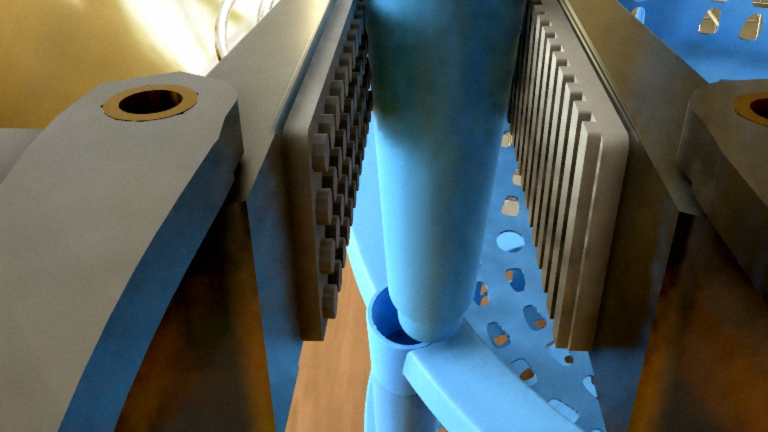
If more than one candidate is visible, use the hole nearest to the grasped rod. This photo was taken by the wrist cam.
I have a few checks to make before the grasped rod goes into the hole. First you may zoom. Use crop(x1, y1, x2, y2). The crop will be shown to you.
crop(240, 110, 530, 400)
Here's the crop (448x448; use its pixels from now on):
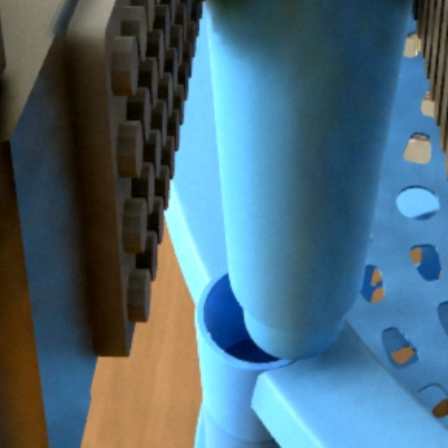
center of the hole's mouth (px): [260, 312]
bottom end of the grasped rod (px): [294, 314]
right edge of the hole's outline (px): [315, 315]
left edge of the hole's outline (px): [204, 309]
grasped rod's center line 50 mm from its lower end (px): [300, 171]
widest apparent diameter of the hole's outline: 111 px
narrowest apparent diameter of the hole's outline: 96 px
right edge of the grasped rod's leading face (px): [344, 316]
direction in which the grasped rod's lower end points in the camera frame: [0.04, 0.50, 0.87]
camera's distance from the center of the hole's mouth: 19.9 cm
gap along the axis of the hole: 3.9 mm
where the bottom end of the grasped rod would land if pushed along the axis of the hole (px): [293, 325]
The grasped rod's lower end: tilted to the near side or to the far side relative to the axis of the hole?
far side
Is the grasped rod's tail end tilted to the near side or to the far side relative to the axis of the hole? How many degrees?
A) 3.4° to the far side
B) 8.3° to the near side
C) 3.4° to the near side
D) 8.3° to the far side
B
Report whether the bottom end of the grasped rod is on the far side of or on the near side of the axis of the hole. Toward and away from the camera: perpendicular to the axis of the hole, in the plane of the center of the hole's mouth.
near side
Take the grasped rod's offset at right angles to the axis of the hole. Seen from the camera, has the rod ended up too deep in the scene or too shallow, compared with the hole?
Too shallow
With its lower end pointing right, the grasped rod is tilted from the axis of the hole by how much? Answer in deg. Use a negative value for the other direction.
0.7
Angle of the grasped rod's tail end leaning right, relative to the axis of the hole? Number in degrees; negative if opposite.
-0.7
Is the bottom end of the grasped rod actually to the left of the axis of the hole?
no
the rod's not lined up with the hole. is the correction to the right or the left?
to the left
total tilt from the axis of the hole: 8.3°
